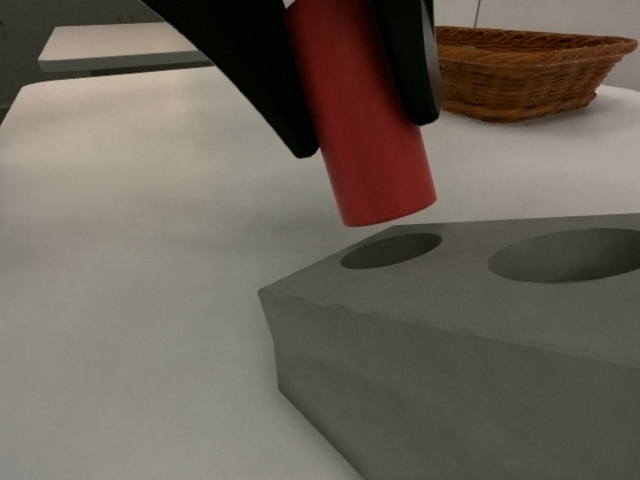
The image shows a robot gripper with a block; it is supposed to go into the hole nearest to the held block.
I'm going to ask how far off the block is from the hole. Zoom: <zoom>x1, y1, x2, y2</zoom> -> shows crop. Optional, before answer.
<zoom>180, 30, 570, 420</zoom>
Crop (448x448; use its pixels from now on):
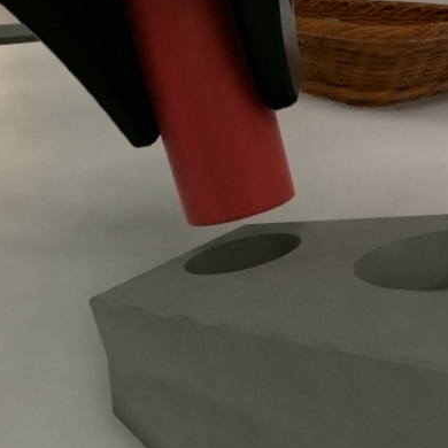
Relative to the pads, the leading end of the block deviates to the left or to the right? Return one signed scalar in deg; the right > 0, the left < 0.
-0.2
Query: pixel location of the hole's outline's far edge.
[237, 239]
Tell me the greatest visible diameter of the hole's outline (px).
120 px
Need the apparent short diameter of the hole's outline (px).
31 px
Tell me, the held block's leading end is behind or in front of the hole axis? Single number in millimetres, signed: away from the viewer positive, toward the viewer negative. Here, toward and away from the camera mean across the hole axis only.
6
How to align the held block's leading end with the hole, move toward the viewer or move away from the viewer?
toward
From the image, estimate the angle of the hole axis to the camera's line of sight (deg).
75.1°
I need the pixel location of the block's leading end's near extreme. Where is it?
[243, 219]
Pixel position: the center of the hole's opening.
[240, 252]
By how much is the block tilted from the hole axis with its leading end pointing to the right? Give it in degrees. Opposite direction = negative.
0.8
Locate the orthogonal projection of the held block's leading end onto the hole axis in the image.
[231, 216]
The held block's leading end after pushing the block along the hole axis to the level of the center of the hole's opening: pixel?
[249, 244]
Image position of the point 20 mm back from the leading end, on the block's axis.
[219, 131]
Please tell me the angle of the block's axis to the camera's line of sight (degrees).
80.2°
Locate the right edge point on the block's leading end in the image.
[295, 194]
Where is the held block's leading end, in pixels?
[240, 209]
